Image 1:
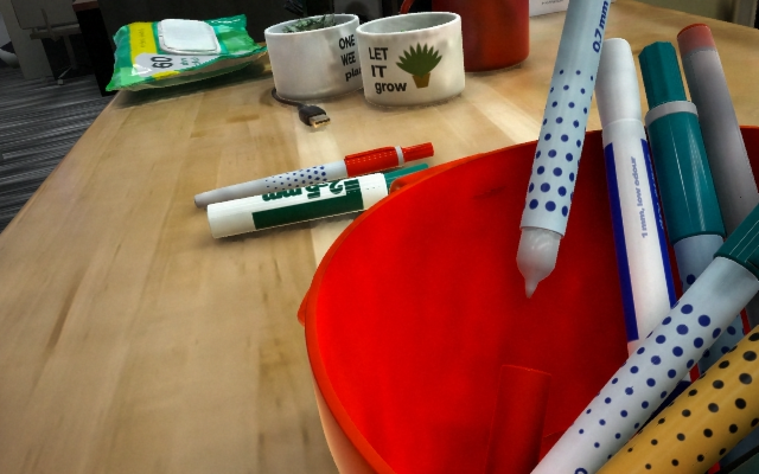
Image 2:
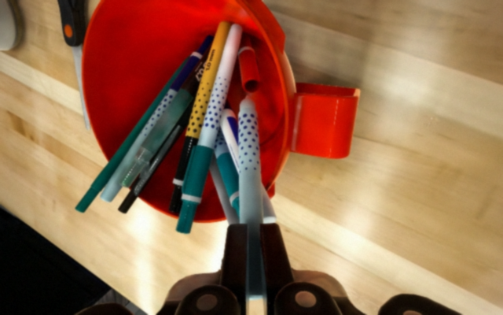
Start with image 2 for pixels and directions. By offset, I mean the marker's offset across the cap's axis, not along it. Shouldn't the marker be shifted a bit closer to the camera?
No
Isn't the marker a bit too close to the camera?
Yes
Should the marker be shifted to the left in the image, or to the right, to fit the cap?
It should be shifted to the right.
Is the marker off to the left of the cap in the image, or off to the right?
It's off to the left.
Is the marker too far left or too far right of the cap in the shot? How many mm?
Left, 4 mm
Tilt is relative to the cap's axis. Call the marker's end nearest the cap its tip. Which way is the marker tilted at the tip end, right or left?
Right
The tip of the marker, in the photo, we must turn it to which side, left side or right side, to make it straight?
left
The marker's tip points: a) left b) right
b
